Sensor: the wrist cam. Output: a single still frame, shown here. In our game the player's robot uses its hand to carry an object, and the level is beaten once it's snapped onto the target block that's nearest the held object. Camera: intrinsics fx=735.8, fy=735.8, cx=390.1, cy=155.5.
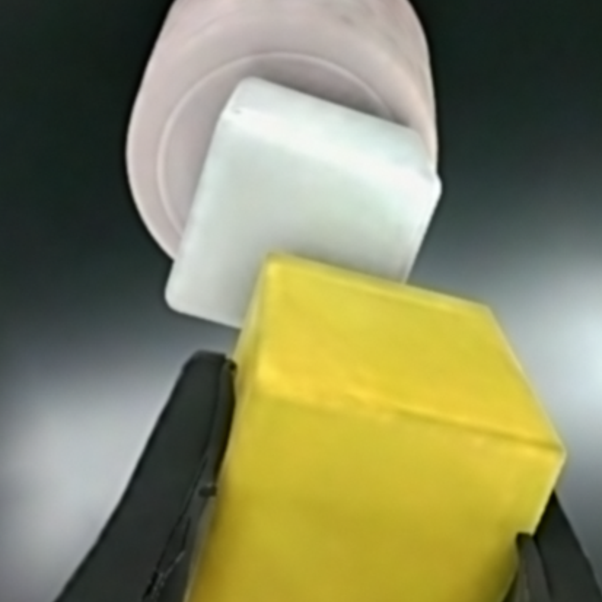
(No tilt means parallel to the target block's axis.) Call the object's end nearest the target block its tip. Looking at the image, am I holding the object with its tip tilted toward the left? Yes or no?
Yes
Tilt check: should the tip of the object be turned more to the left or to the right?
right
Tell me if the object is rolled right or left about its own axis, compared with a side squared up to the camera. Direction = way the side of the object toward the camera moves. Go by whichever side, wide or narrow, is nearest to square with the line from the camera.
Right
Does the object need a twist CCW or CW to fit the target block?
It needs a 2° twist CW.
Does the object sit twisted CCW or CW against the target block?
It sits twisted 2° CCW.
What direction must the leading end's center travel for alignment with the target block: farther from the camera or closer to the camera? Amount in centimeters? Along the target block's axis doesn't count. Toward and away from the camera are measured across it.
Closer, 2.02 cm
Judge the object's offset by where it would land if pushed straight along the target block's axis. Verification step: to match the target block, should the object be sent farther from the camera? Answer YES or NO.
NO
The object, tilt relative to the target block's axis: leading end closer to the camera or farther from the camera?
Farther
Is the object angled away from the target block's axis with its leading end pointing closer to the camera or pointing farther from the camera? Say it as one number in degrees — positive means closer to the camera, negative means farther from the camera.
-3
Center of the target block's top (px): (302, 250)
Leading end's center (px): (345, 379)
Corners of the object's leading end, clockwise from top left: (267, 247), (489, 304), (414, 496), (202, 454)
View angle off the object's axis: 33°
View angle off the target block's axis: 26°
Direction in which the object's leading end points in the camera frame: [-0.12, -0.27, 0.96]
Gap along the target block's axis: 0.31 cm
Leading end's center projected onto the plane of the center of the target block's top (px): (344, 367)
